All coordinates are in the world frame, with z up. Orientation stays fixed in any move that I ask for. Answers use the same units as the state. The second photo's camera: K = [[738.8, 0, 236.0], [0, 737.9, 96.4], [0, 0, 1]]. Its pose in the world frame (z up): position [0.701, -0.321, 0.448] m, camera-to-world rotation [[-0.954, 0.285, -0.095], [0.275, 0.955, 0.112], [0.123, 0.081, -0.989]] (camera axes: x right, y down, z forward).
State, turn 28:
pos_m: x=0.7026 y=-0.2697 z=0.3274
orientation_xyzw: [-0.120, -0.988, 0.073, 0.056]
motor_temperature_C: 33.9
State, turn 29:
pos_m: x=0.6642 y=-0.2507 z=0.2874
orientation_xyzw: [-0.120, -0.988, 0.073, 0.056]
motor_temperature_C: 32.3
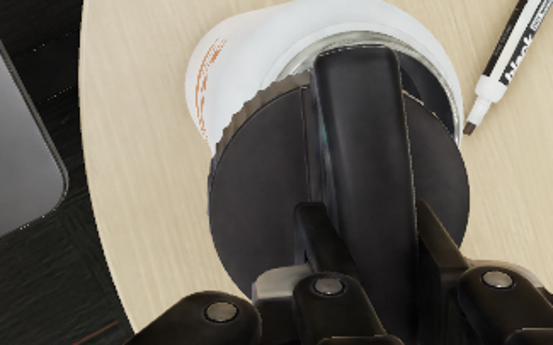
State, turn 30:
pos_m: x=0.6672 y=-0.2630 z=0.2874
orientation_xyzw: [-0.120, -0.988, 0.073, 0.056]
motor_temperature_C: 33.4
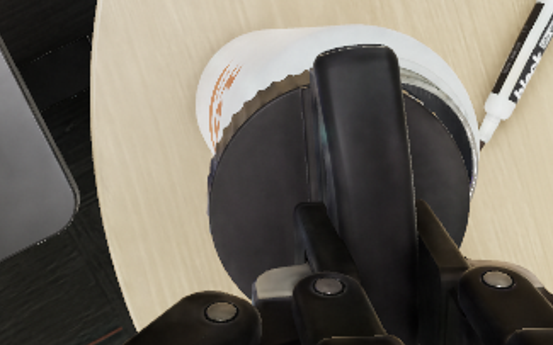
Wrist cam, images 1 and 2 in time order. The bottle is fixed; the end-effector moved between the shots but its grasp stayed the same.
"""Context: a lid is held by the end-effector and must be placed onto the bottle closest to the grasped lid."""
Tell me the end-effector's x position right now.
0.6672
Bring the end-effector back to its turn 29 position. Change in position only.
x=-0.0030 y=0.0123 z=0.0000
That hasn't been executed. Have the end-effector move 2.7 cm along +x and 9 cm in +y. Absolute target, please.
x=0.6942 y=-0.1730 z=0.2874
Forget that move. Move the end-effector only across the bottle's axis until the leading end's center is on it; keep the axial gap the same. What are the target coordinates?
x=0.6437 y=-0.2572 z=0.2874
